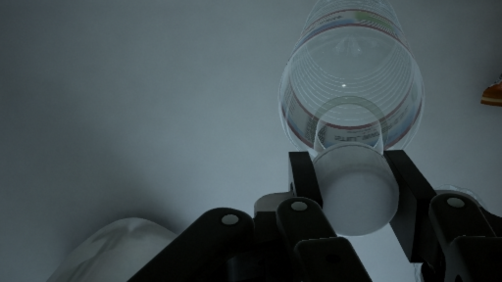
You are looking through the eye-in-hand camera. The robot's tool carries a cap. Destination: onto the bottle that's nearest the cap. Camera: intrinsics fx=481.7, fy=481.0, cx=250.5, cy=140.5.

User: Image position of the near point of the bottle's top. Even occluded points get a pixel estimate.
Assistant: (349, 96)
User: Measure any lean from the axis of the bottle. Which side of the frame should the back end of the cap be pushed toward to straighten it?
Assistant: Left
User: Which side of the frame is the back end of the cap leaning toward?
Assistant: Right
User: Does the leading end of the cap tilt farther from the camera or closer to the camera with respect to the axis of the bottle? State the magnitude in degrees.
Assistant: 0°
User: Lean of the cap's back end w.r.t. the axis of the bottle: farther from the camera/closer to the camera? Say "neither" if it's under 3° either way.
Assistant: neither
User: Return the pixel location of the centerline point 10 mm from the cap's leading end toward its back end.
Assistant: (353, 194)
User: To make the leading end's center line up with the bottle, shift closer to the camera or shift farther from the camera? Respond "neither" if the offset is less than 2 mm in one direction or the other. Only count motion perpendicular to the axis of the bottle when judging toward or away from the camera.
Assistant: closer
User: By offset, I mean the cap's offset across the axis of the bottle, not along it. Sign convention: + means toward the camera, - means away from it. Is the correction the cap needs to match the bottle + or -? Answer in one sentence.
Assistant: The correction is +.
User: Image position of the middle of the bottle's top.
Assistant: (348, 133)
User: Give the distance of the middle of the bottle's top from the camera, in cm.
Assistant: 18.8 cm
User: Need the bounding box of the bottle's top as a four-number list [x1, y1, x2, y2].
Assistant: [309, 96, 388, 167]
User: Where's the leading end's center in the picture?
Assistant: (347, 179)
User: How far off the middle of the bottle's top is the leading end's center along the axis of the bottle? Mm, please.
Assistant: 25 mm
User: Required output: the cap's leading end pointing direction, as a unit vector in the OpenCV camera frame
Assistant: [0.01, -0.42, 0.91]
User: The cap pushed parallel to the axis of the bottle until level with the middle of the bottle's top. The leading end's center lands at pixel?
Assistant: (348, 147)
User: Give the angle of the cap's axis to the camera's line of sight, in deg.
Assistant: 31°
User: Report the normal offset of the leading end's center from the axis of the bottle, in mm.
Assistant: 6 mm
